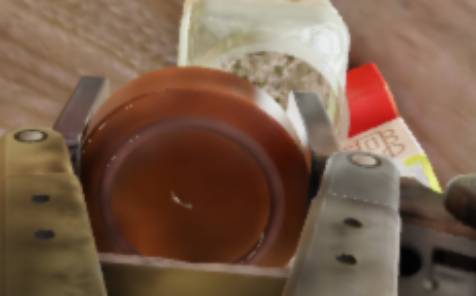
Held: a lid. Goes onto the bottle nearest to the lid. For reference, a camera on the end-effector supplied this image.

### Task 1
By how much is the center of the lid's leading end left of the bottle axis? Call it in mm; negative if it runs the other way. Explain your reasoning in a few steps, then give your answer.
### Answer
Leading end at (191, 172), bottle at (264, 123)
Gap along the axis ≈ 24.3 mm
Pushed straight on, it lands at (195, 125)
Its miss has a component of 69.4 px left
Scale that way ≈ 4.35 px/mm
Offset = 69.4 / 4.35 = 16.0 mm
So: +16.0
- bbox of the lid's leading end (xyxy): [79, 65, 305, 270]
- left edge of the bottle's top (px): (180, 126)
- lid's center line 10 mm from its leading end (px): (190, 197)
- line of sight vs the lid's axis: 27°
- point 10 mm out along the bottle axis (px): (267, 140)
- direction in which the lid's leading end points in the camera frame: [0.05, -0.29, 0.95]
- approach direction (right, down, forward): [0.07, -0.28, 0.96]
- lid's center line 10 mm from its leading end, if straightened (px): (190, 196)
